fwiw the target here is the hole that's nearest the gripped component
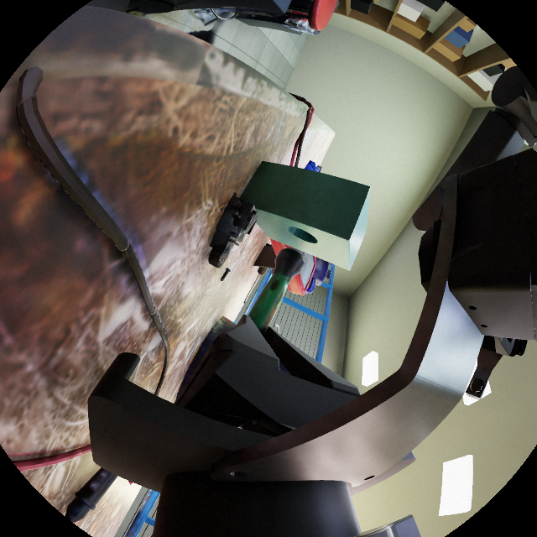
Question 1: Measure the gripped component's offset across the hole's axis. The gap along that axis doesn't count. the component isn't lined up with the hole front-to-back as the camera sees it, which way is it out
back, away from the camera
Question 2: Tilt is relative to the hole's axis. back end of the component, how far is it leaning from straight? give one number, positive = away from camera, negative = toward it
-6°
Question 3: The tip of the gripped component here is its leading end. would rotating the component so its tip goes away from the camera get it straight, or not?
no
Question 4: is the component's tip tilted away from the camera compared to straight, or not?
yes
